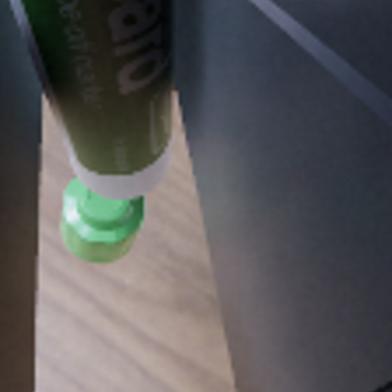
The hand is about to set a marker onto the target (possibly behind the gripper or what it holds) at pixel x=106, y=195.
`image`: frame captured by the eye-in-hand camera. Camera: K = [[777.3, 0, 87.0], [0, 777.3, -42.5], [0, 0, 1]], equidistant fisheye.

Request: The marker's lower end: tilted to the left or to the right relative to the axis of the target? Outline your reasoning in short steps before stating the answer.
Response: Lower end at [121, 152]
30 mm back along its center line: [108, 79]
If it were straight, that would be at [138, 80]
The difference has a component of 29.5 px to the left
At about 7.43 px/mm, that's 29.5 / 7.43 = 4.0 mm
Its top leans asin(4.0 / 30) = 8° that way, so its lower end points to the right
Answer: Right

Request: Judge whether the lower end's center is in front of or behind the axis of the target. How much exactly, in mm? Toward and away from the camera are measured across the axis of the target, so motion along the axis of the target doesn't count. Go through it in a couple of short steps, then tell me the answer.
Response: Lower end at [121, 152], target at [106, 195]
Gap along the axis ≈ 20.5 mm
Pushed straight on, it lands at [113, 186]
Its miss has a component of 10.1 px away from the viewer
Scale that way ≈ 4.91 px/mm
Offset = 10.1 / 4.91 = 2.1 mm
Answer: 2.1 mm behind

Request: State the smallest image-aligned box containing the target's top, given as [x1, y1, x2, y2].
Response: [79, 169, 134, 221]

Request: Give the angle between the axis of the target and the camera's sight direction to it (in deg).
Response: 16

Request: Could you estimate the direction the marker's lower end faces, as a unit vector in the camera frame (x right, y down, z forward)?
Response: [0.10, 0.55, 0.83]
